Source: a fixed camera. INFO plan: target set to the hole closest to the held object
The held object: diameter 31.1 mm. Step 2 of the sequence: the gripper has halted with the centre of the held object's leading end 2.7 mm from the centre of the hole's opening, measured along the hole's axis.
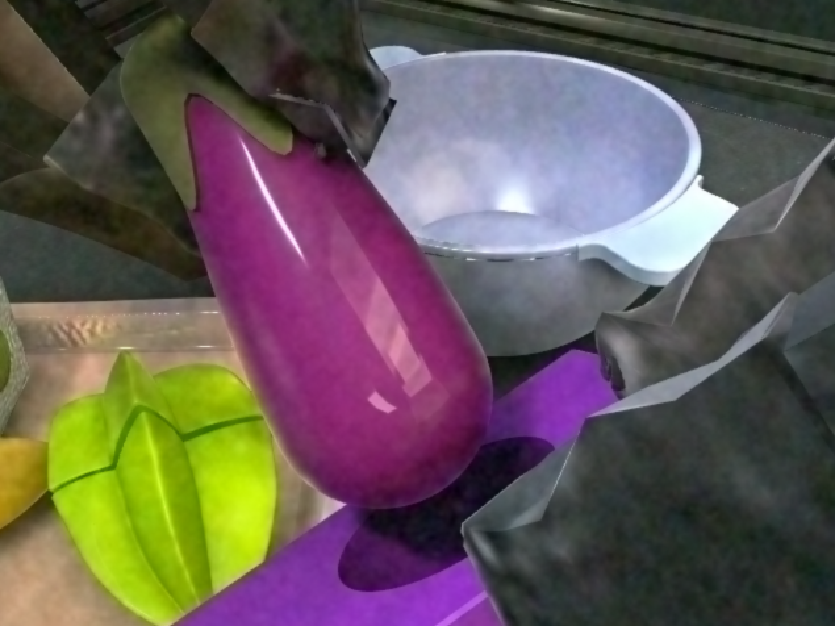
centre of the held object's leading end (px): (432, 494)
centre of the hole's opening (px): (445, 509)
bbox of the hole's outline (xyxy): [338, 436, 557, 591]
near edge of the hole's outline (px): (472, 553)
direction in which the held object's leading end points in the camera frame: [0.47, 0.88, 0.02]
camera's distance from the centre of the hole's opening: 15.8 cm
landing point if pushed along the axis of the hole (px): (442, 510)

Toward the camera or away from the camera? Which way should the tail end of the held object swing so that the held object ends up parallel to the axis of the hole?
toward

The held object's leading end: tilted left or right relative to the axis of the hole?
left

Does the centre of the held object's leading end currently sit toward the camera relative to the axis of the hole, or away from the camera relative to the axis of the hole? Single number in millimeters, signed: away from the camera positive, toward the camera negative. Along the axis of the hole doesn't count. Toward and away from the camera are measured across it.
0

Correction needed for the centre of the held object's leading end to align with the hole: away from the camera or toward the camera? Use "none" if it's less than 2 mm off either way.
none
